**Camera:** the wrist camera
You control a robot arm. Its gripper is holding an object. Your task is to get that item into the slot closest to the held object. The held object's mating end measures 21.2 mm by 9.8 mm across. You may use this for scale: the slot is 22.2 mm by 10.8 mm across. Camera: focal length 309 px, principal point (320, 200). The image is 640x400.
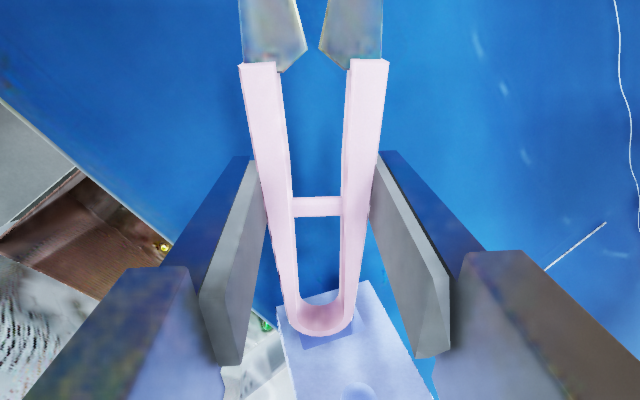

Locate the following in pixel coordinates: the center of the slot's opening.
(330, 325)

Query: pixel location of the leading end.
(320, 324)

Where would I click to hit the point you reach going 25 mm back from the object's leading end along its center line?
(318, 263)

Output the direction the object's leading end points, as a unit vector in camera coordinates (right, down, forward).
[0.02, 0.87, 0.50]

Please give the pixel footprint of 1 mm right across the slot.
2.9

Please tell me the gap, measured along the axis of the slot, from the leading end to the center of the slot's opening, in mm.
8

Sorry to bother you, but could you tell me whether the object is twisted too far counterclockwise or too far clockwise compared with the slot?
Clockwise

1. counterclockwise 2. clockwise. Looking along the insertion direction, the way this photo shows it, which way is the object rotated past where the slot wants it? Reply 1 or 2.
2

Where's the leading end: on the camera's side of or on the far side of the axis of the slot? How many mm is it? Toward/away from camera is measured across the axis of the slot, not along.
4 mm to the camera's side

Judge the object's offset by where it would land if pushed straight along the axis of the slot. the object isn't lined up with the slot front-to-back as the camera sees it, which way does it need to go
back, away from the camera

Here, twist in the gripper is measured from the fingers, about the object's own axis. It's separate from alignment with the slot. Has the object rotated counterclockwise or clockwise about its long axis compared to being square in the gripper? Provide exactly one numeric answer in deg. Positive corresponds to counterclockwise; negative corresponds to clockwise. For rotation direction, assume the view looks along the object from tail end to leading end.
-1

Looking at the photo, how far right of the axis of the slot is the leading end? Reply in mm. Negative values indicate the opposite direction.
-3

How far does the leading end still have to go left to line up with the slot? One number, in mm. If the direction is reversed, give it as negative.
-3

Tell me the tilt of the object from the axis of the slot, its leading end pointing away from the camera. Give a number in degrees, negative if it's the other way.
-9

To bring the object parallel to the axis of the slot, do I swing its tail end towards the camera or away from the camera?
Towards

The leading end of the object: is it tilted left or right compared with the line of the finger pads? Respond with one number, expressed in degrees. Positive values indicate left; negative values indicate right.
0
